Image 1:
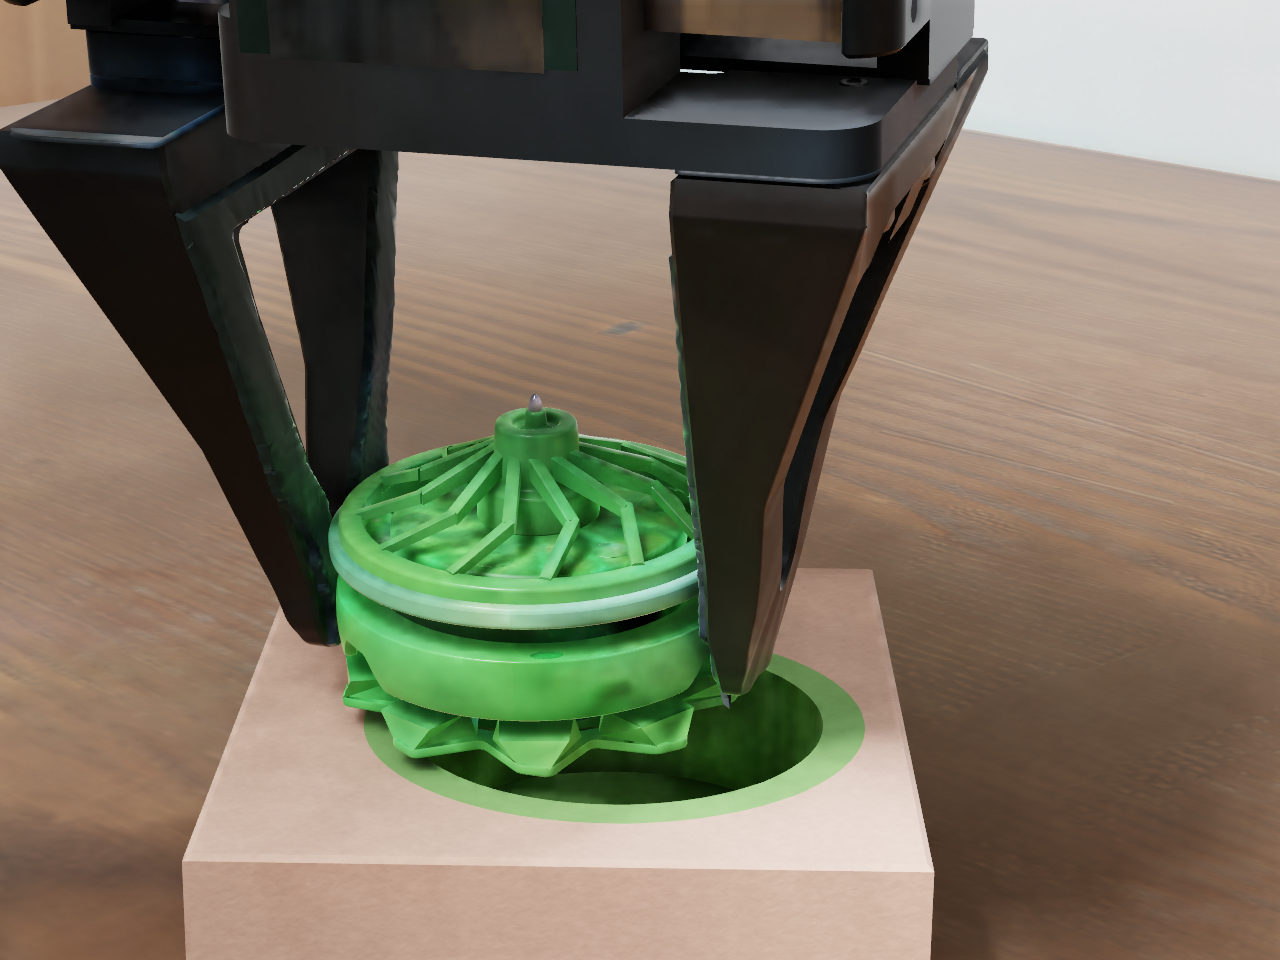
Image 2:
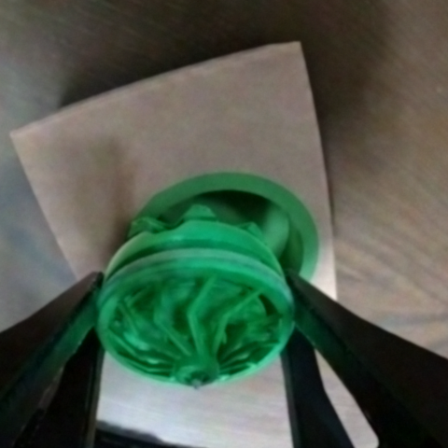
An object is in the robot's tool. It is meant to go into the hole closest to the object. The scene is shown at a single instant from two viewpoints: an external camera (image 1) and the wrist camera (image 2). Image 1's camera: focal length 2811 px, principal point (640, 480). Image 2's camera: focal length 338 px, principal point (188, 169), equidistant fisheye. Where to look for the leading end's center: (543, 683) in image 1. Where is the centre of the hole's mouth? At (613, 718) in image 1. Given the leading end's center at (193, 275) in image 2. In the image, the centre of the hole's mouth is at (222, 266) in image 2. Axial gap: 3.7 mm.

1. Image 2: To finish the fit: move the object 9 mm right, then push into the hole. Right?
No. Tilt the object's rear end 5° toward the camera, pivoting on its leading end. Then make that move, and slide it straight in.
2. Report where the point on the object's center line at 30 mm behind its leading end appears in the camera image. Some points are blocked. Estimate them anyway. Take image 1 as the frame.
(536, 460)
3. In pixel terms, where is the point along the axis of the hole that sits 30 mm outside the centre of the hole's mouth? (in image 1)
(616, 489)
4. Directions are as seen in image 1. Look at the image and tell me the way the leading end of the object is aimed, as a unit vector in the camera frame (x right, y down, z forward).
[0.01, 0.92, 0.38]
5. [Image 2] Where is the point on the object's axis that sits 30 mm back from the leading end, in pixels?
(195, 358)
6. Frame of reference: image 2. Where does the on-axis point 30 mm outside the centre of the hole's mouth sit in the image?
(233, 337)
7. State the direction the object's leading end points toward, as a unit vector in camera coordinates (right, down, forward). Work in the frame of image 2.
[-0.01, -0.41, 0.91]
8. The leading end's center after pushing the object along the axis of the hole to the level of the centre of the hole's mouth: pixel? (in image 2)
(192, 268)
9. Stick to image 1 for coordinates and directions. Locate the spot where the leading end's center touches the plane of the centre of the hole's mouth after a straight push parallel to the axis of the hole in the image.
(543, 710)
